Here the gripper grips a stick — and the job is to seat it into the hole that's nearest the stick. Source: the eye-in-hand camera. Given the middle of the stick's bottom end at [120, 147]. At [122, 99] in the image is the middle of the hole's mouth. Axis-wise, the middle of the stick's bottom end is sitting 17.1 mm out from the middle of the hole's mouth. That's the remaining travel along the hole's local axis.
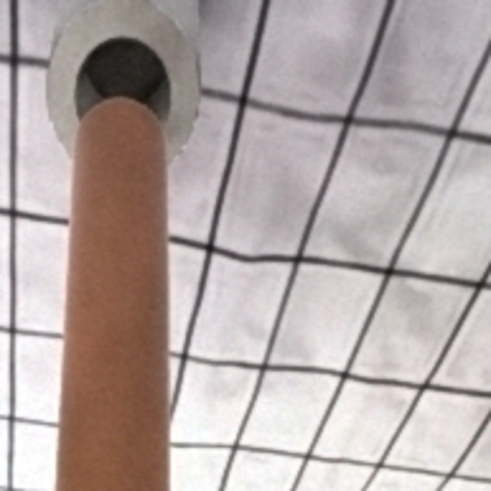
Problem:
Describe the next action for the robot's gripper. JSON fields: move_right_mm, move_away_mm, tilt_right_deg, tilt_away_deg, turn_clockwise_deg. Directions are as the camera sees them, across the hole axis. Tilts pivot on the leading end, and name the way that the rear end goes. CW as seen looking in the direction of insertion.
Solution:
{"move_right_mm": -0.2, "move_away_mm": -3.9, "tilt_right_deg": -1, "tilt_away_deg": -8, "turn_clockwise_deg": 0}
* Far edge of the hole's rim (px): [119, 154]
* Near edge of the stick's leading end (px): [124, 94]
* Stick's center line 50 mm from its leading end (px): [116, 282]
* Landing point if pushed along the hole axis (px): [122, 115]
